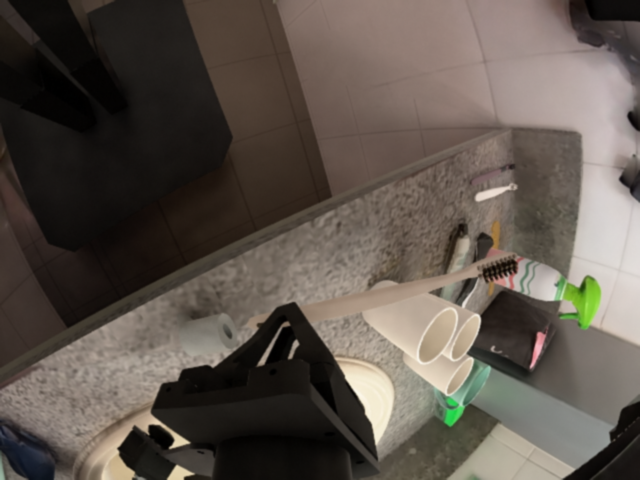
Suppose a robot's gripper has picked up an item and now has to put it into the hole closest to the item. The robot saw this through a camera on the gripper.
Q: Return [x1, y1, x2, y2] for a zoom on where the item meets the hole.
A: [190, 290, 290, 390]
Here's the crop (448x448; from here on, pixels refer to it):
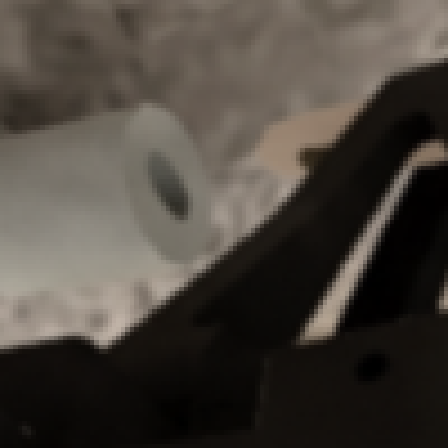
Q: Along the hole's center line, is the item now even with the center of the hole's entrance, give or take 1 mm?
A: no
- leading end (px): (264,154)
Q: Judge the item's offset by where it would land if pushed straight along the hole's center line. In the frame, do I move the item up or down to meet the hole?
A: down
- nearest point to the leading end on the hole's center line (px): (268,163)
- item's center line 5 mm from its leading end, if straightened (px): (291,148)
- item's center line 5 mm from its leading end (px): (289,150)
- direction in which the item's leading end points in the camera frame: [-0.92, 0.28, 0.28]
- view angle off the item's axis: 56 deg
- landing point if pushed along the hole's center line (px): (165,176)
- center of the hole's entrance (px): (168,185)
